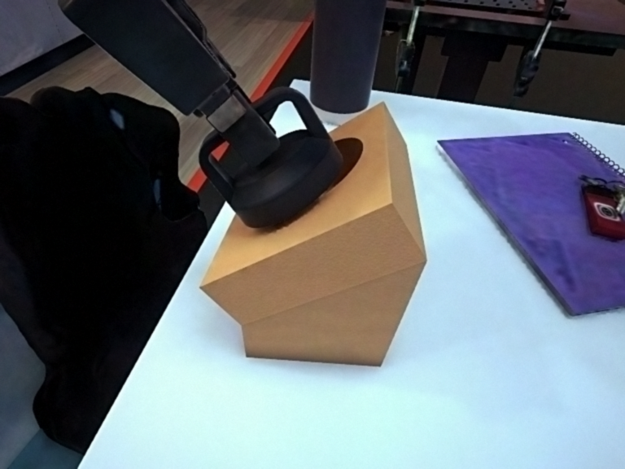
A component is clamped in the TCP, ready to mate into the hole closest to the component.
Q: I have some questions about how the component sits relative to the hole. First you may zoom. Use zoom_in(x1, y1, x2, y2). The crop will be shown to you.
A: zoom_in(180, 40, 440, 300)
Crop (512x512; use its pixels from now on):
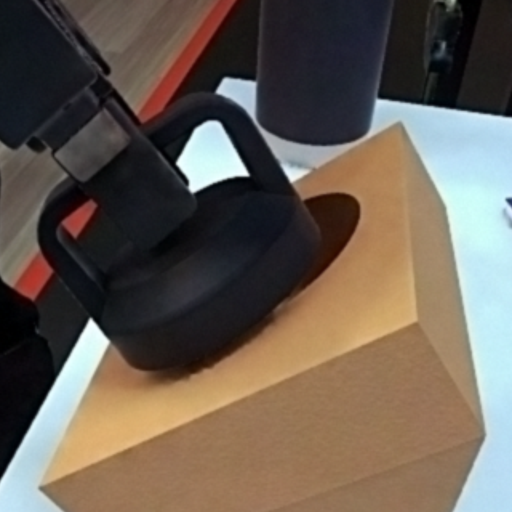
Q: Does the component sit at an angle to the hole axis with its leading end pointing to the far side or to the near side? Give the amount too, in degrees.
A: far side, 1°
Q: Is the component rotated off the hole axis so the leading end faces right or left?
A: left
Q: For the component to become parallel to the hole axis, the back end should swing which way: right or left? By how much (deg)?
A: left, 2°
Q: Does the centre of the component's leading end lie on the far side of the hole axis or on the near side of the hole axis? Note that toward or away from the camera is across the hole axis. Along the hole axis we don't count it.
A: near side
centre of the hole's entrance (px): (260, 264)
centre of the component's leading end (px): (218, 290)
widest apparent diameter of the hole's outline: 230 px
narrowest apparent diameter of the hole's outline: 81 px
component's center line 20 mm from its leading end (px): (184, 241)
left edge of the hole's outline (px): (170, 332)
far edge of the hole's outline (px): (237, 238)
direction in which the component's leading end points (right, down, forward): [0.51, 0.70, 0.49]
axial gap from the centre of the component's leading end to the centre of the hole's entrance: 4.5 mm
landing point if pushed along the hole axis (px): (226, 300)
